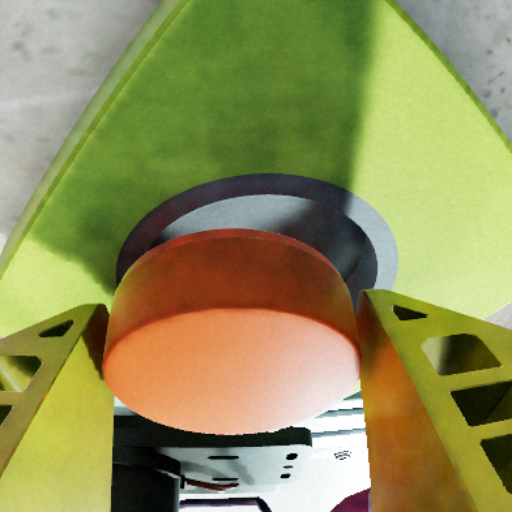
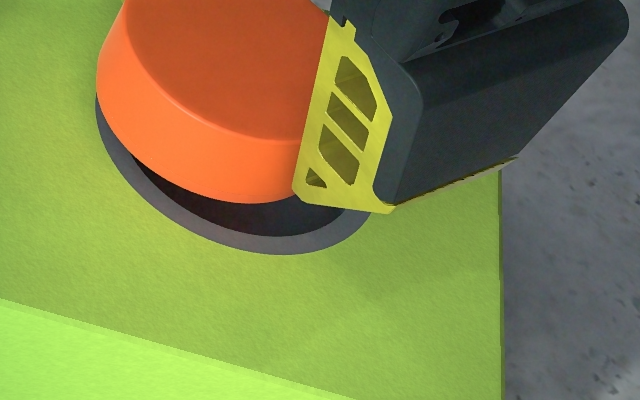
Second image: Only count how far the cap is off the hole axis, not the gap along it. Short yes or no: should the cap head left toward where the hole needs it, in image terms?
No
